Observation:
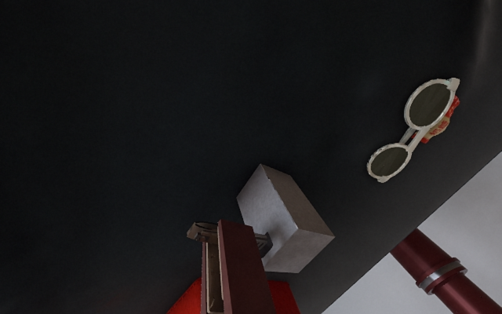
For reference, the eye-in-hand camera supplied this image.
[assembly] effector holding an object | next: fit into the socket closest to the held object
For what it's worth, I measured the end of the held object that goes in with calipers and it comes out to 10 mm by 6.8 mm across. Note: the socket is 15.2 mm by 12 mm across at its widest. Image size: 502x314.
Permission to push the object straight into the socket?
Not yet. Roll the object 6 degrees counterclockwise, as seen from its tail end. Then guide it straight in.
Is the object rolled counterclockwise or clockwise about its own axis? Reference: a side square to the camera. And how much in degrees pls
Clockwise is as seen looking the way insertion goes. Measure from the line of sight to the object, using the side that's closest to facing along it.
Counterclockwise, 36 degrees
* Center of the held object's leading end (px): x=263, y=242
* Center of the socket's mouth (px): x=264, y=245
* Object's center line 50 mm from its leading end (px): x=197, y=232
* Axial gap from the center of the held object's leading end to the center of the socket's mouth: 2.5 mm
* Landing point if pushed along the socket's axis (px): x=266, y=242
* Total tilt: 0 degrees
